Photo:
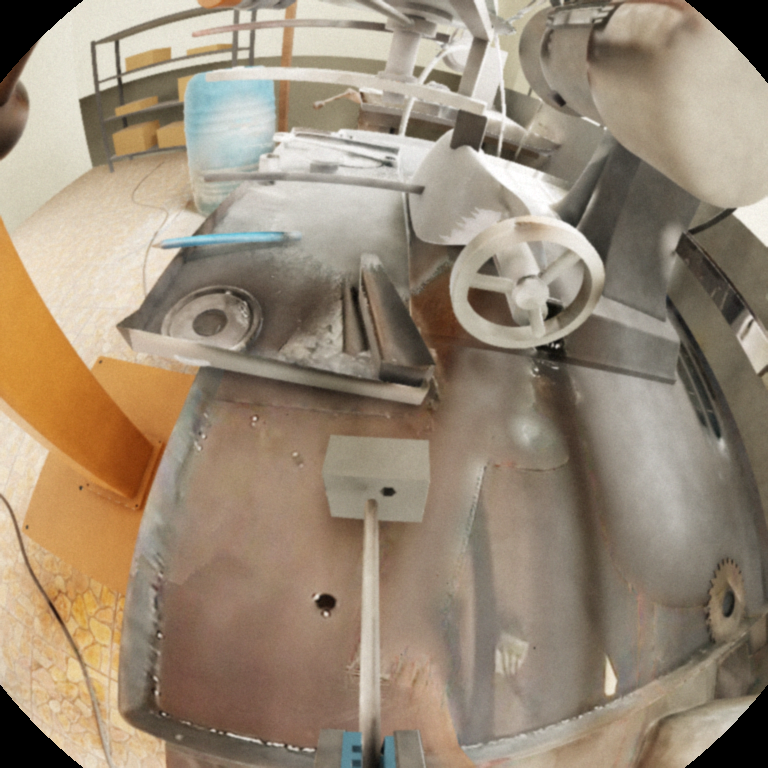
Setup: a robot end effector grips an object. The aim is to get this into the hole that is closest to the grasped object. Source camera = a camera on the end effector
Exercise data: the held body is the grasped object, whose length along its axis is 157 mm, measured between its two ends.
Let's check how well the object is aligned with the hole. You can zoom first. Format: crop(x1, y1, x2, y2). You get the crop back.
crop(300, 440, 430, 570)
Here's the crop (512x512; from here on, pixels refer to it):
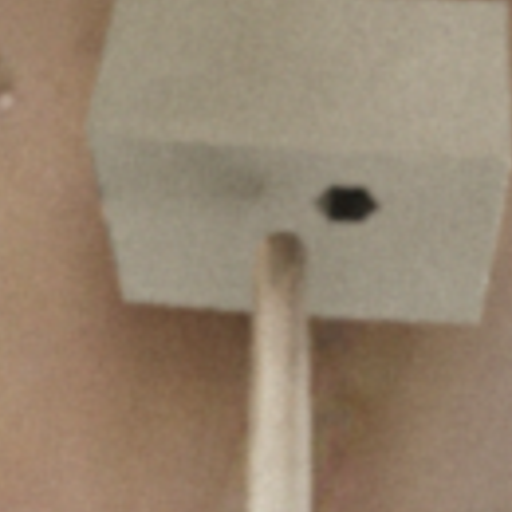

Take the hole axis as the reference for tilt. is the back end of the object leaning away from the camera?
no

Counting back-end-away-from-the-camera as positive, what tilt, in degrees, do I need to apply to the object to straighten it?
11.3 degrees

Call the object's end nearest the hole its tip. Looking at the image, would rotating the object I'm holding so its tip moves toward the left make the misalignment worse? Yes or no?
Yes

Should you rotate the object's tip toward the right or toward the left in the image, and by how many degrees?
Toward the right, 4.1°

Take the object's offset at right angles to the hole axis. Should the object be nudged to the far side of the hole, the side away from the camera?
Yes

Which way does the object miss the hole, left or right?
left

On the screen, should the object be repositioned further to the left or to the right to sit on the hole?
It should be repositioned further to the right.
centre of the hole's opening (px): [346, 204]
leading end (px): [281, 249]
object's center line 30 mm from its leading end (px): [278, 488]
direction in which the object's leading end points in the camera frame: [-0.02, -0.45, 0.89]
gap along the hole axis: 8.6 mm
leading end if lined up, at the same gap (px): [341, 269]
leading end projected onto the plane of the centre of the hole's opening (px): [288, 183]
